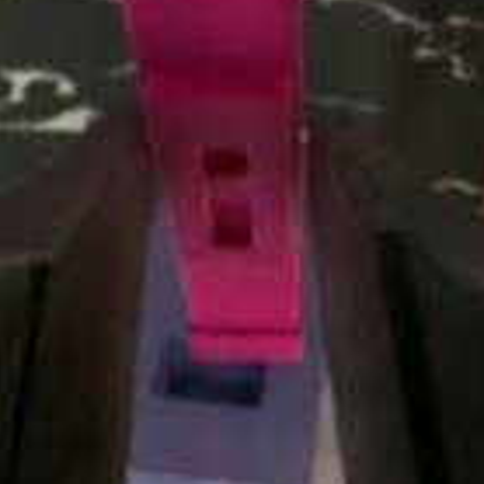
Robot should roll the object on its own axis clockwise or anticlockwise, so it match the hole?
clockwise

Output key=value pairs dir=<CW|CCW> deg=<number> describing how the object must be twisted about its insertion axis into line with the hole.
dir=CW deg=6

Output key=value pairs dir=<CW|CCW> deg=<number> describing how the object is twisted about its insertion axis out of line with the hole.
dir=CCW deg=6

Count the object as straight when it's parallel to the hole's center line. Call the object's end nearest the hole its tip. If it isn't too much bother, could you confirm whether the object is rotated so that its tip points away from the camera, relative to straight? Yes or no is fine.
Yes

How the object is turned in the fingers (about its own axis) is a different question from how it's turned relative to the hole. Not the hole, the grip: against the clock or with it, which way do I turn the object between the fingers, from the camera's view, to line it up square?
against

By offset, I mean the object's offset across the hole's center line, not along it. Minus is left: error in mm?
9.6 mm

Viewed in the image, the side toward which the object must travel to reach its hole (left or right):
Left

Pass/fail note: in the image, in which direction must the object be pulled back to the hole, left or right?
Left

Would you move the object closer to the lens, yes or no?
No

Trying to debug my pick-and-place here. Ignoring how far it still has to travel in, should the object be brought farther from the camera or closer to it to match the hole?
Farther
